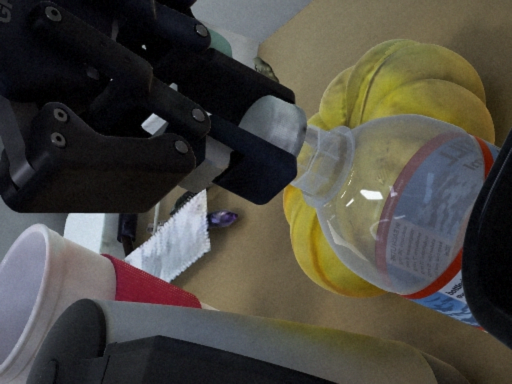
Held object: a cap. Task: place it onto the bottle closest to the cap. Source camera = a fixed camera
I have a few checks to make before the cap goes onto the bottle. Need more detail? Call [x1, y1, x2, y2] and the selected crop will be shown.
[250, 90, 370, 210]
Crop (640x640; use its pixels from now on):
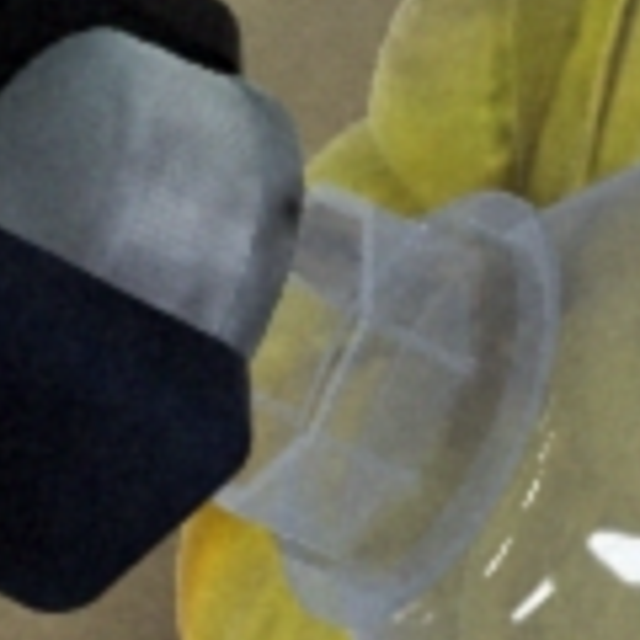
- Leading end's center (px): (172, 294)
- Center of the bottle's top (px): (276, 344)
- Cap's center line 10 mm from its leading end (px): (47, 234)
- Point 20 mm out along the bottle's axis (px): (19, 228)
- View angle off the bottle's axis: 65 degrees
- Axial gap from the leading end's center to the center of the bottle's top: 7.9 mm
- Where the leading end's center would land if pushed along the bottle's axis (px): (273, 339)
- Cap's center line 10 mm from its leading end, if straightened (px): (44, 235)

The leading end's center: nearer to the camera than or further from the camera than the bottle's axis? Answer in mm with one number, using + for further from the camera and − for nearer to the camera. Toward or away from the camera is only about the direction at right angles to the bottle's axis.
0.7

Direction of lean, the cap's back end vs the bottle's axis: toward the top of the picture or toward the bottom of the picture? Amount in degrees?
Up, 1 degree

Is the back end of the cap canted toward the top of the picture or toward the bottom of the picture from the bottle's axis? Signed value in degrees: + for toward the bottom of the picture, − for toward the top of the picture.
-1
